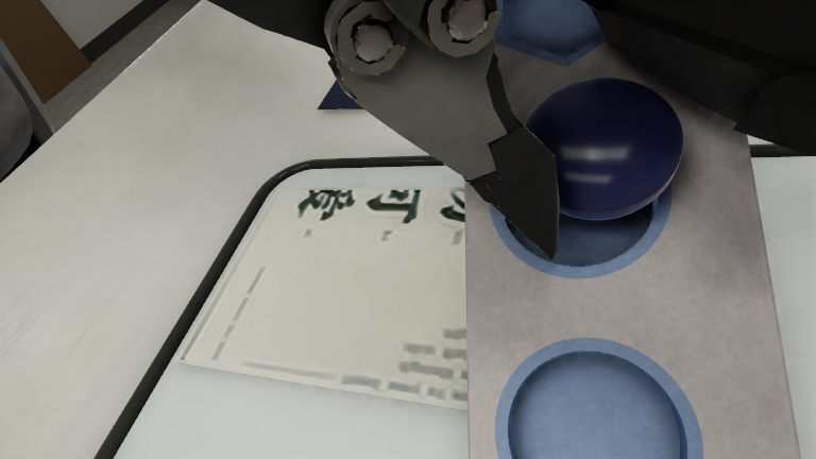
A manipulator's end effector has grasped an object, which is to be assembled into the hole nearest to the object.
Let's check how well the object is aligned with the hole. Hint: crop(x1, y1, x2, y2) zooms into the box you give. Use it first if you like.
crop(466, 0, 816, 350)
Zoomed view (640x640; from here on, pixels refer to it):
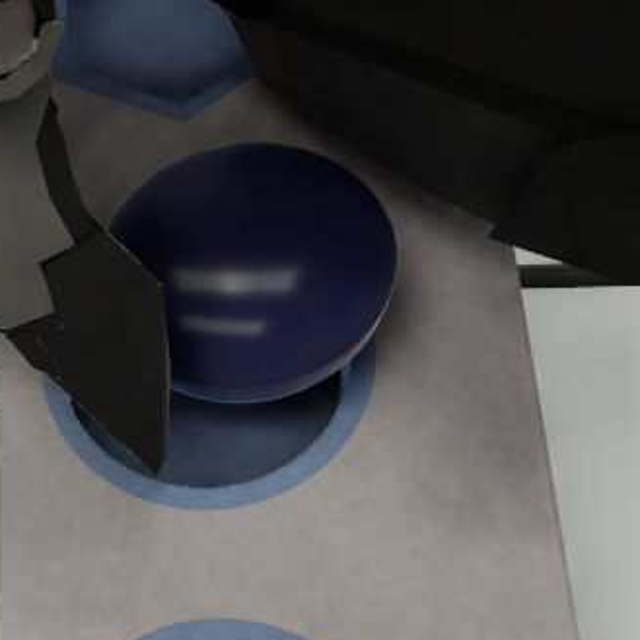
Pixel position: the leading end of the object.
(238, 288)
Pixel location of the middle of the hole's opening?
(199, 352)
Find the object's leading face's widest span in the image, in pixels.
277
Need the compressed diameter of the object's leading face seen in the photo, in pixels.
225
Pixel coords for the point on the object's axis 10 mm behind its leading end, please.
(240, 239)
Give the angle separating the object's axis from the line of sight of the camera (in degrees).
30
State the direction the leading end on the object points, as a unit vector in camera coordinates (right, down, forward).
[0.30, 0.38, 0.87]
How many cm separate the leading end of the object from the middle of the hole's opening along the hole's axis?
0.61 cm
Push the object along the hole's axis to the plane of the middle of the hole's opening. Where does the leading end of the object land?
(235, 307)
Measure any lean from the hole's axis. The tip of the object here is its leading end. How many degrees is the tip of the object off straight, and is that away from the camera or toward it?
8°, toward the camera
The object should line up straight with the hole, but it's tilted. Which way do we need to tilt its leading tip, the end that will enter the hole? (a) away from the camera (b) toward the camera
a
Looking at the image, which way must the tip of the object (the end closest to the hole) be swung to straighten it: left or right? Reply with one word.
left
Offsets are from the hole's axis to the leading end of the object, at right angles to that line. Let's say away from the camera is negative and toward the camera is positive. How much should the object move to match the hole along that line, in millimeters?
+5.9 mm
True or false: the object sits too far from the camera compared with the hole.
True
